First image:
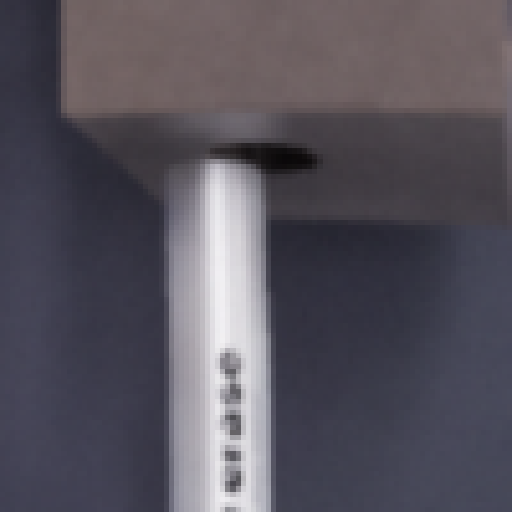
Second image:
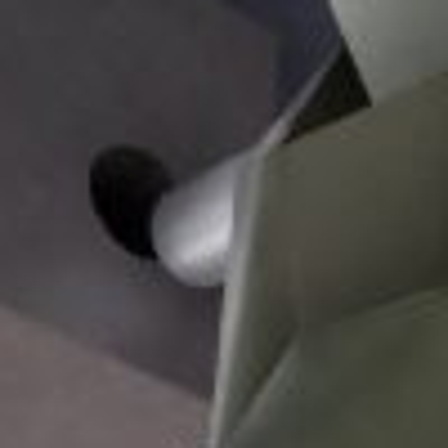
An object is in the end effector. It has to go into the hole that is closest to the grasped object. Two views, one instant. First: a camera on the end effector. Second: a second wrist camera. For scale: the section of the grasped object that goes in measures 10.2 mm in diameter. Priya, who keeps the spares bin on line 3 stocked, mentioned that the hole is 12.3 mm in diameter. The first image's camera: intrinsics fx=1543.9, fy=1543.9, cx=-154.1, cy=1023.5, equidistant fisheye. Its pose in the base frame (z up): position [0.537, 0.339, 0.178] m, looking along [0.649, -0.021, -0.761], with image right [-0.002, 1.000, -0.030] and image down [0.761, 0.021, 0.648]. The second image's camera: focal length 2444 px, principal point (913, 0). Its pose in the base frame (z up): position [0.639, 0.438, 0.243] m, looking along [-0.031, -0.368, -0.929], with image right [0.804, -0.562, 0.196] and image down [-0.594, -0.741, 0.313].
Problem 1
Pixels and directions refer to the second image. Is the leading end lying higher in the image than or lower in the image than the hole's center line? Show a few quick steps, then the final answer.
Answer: Leading end at (189, 240), hole at (139, 202)
Gap along the axis ≈ 2.2 mm
Pushed straight in, it lands at (173, 248)
Its miss has a component of 57.3 px toward the bottom of the picture
Scale that way ≈ 10.17 px/mm
Offset = 57.3 / 10.17 = 5.6 mm
Final answer: Lower
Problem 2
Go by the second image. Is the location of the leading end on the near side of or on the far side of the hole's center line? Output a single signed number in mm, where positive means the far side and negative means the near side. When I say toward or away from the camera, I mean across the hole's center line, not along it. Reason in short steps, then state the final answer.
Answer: The second image: leading end at (189, 240), hole at (139, 202)
The first image: leading end at (213, 170), hole at (262, 158)
Let g be the gap along the axis, d the offset away from the second image's camera, and s the offset downward in the second image
s ≈ 5.6 mm
In the second image it looks 2.2 mm out along the axis: 0.76 g + 0.65 d - 0.01 s = 2.2
In the first image it looks 1.5 mm out along the axis: 0.97 g + 0.22 d - 0.14 s = 1.5
Solving: g = 2.1 mm, d = 1.0 mm
Final answer: 1.0
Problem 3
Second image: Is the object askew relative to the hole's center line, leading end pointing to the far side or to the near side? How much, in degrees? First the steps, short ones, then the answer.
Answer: If it were straight, the object would be seen about 50° from end-on
It's seen about 44° from end-on
Its rear end leans 50 - 44 = 6° to the near side, so its leading end points to the far side
Final answer: 6° to the far side
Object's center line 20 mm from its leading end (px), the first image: (218, 348)
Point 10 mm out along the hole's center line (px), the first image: (262, 246)
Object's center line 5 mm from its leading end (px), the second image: (222, 223)
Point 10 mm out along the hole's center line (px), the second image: (211, 161)
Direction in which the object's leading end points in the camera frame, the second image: [-0.79, 0.38, 0.48]
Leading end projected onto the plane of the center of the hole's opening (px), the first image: (213, 150)
